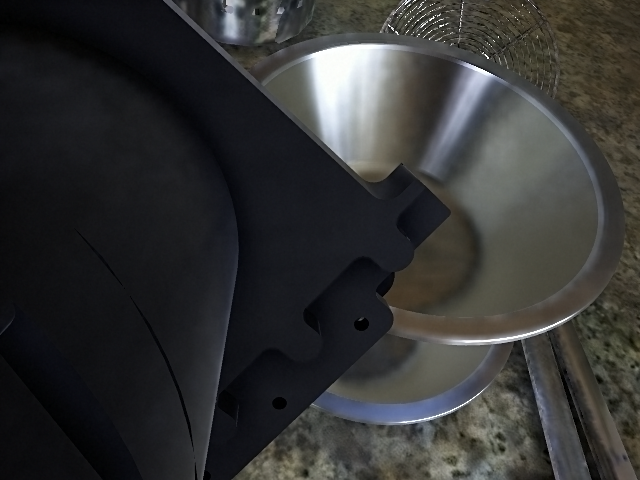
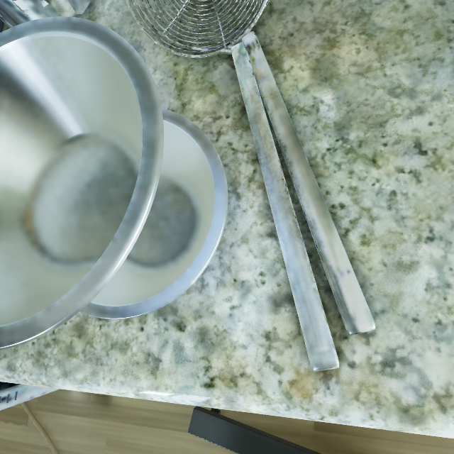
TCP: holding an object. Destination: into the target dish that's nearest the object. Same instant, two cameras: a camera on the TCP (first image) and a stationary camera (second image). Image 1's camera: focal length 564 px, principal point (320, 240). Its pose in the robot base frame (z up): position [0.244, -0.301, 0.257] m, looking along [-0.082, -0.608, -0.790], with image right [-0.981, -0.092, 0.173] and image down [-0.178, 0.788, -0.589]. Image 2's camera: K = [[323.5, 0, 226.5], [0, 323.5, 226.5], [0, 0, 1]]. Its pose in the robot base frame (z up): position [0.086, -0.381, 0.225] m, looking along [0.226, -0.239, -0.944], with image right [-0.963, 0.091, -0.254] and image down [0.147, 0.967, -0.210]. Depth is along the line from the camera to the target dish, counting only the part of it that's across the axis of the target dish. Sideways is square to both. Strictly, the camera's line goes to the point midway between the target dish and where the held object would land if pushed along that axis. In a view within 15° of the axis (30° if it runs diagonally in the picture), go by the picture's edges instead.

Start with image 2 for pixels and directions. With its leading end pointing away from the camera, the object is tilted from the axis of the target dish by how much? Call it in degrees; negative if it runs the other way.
-2
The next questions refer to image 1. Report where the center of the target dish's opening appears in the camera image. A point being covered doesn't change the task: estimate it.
(371, 269)
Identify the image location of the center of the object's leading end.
(387, 239)
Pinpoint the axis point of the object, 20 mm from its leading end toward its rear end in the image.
(400, 207)
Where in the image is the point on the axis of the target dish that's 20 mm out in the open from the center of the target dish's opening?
(383, 244)
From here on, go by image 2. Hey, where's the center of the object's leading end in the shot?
(85, 200)
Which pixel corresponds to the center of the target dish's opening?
(120, 205)
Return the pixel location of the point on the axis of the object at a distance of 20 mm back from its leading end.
(57, 188)
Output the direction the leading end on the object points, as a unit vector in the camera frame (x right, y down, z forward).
[0.28, 0.21, 0.94]
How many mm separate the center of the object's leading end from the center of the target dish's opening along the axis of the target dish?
32 mm
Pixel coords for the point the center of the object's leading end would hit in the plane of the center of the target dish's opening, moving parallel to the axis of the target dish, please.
(119, 215)
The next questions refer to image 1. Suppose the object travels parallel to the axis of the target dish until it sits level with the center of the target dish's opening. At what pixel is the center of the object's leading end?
(368, 281)
